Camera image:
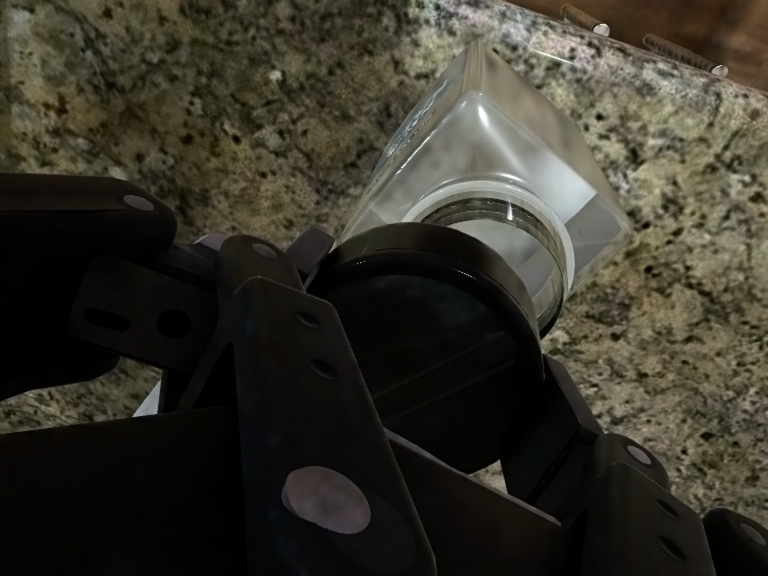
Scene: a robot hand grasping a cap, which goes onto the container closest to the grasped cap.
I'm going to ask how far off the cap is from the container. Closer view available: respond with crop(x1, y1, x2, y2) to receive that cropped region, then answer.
crop(140, 70, 610, 540)
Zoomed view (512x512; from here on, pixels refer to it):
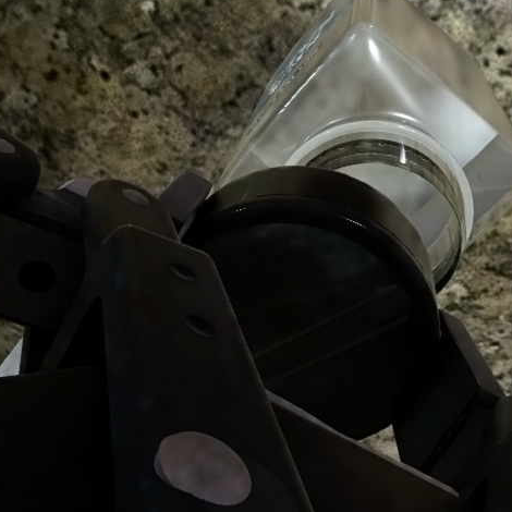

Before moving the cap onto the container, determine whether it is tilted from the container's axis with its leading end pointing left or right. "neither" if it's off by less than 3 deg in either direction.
neither

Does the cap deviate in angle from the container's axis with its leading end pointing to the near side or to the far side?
Far side

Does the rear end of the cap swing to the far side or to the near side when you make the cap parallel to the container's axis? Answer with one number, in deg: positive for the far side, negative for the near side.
+4.0
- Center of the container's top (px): x=368, y=246
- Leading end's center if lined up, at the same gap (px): x=368, y=319
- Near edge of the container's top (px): x=378, y=157

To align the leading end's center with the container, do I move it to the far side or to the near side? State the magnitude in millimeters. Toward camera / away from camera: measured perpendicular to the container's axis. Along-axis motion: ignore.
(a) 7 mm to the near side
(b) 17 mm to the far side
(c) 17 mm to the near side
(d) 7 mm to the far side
d

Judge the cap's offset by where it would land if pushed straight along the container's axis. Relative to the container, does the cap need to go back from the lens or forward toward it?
Back from the lens, 7 mm.
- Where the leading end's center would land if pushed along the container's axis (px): x=312, y=219

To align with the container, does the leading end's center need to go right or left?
Right

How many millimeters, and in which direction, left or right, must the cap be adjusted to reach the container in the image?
15 mm, right
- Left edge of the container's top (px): x=274, y=238
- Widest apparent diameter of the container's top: 192 px
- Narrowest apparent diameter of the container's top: 164 px
